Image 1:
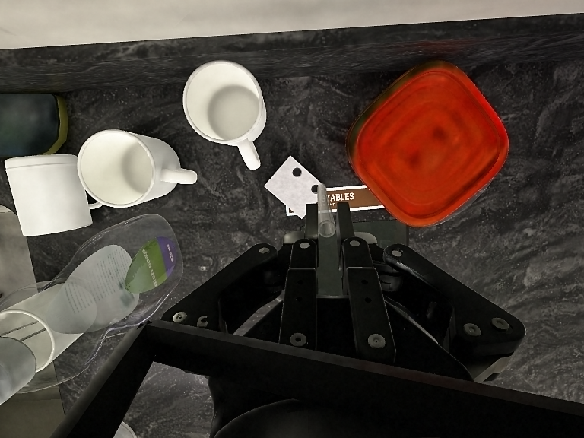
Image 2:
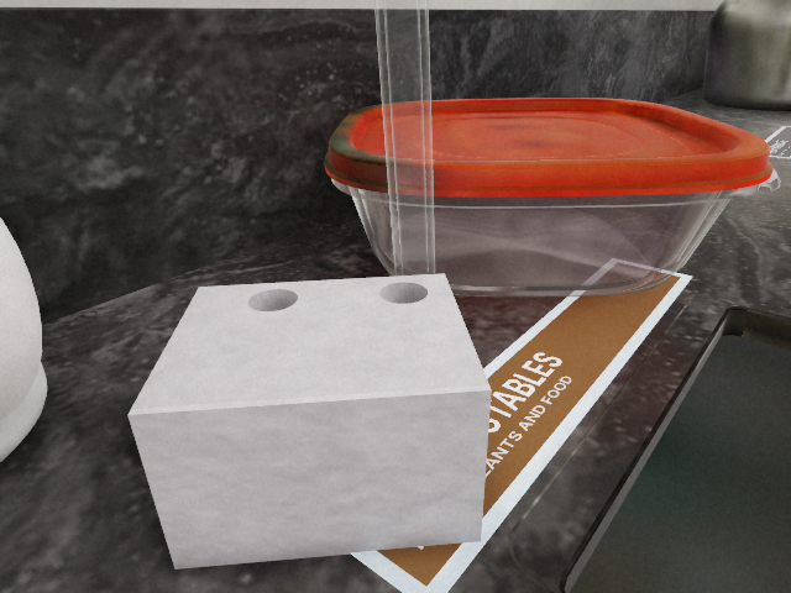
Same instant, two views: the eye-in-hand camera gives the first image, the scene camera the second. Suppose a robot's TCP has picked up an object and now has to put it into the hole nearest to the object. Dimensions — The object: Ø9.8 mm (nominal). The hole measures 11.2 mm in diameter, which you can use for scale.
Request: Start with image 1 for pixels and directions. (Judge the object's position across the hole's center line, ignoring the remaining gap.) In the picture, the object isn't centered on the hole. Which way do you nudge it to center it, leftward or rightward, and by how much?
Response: Leftward, 6.4 mm
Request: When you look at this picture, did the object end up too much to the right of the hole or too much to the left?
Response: right
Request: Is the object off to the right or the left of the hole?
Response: It's off to the right.
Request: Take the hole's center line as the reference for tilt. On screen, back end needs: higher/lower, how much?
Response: Higher, 2°
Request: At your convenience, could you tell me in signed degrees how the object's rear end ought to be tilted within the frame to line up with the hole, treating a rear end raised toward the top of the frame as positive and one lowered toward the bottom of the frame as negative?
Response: +2°
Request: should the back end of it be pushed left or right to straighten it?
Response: right
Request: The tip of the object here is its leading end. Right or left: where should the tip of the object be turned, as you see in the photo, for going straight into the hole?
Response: left
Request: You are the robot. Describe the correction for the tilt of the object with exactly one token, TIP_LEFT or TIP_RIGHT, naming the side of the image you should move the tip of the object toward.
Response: TIP_LEFT
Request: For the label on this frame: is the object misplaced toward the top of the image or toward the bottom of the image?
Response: Top
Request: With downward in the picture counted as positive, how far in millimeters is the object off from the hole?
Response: -2.1 mm
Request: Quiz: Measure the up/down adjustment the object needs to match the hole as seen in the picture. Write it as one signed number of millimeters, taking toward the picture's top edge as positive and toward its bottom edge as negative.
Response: -2.1 mm
